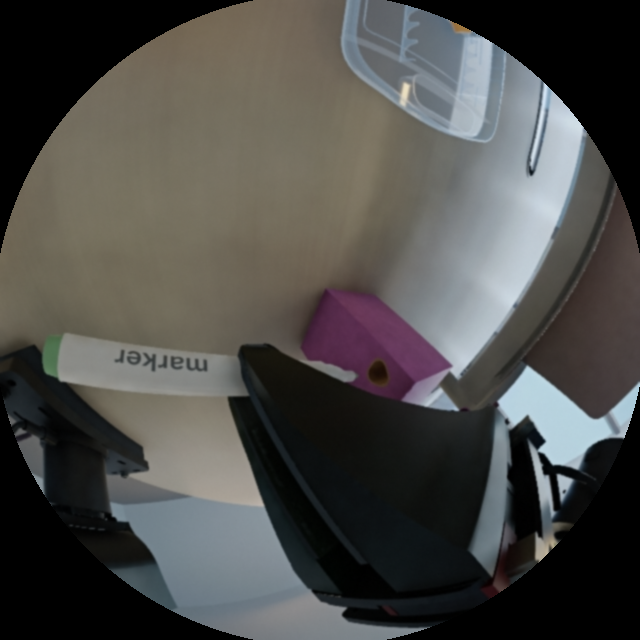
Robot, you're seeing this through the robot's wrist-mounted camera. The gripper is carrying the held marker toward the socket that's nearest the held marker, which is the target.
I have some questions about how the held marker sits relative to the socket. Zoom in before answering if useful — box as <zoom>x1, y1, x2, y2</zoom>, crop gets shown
<zoom>310, 310, 410, 410</zoom>
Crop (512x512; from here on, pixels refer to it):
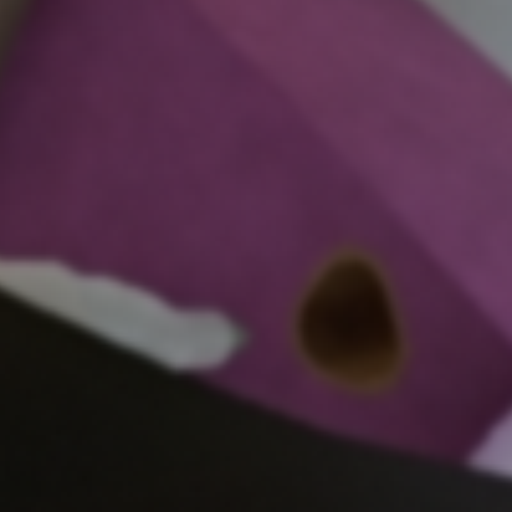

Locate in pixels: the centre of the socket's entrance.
(348,324)

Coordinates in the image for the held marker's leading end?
(245,336)

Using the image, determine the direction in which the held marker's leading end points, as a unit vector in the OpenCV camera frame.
[0.73, 0.15, 0.66]

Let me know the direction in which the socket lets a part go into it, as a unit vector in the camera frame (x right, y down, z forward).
[0.80, 0.01, 0.60]

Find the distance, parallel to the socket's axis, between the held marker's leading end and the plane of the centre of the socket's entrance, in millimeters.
14.3 mm

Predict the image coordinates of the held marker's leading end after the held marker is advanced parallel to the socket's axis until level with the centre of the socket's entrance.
(341,314)

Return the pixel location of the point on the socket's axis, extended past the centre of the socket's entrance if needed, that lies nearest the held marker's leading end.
(252,347)

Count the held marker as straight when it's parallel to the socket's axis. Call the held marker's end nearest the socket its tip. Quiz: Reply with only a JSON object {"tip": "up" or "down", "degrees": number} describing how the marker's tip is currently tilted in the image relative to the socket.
{"tip": "down", "degrees": 6}

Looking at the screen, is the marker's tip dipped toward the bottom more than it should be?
Yes

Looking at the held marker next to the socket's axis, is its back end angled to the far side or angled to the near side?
near side

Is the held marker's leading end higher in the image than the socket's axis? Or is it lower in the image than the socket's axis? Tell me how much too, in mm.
higher, 1.2 mm
